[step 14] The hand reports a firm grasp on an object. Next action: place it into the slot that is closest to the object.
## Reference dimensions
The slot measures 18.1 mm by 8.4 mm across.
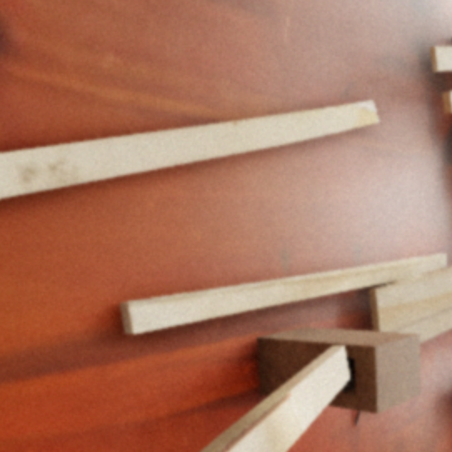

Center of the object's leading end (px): (341, 362)
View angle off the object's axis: 27°
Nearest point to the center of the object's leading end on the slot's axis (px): (329, 382)
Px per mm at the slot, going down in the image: 2.1
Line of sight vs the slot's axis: 38°
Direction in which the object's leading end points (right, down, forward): [0.37, -0.28, 0.89]
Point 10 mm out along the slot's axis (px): (335, 379)
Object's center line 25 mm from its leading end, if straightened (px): (306, 372)
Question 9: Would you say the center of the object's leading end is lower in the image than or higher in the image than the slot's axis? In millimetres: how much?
7 mm higher
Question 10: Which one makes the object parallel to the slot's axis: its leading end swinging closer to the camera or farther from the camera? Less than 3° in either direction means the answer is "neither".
Closer
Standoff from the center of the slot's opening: 15 mm
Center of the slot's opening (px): (348, 375)
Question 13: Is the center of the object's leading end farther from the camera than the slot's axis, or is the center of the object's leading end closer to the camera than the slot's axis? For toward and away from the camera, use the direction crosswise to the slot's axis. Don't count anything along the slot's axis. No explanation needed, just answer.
Closer
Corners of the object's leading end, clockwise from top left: (332, 345), (345, 344), (351, 378), (337, 379)
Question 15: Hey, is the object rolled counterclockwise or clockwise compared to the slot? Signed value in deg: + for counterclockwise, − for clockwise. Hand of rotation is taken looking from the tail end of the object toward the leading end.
3
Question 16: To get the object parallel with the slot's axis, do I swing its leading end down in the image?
Yes
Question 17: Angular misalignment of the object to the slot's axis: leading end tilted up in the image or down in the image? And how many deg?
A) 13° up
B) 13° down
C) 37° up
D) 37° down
A
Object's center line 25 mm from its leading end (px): (322, 381)
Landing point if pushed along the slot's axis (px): (360, 356)
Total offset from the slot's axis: 13 mm
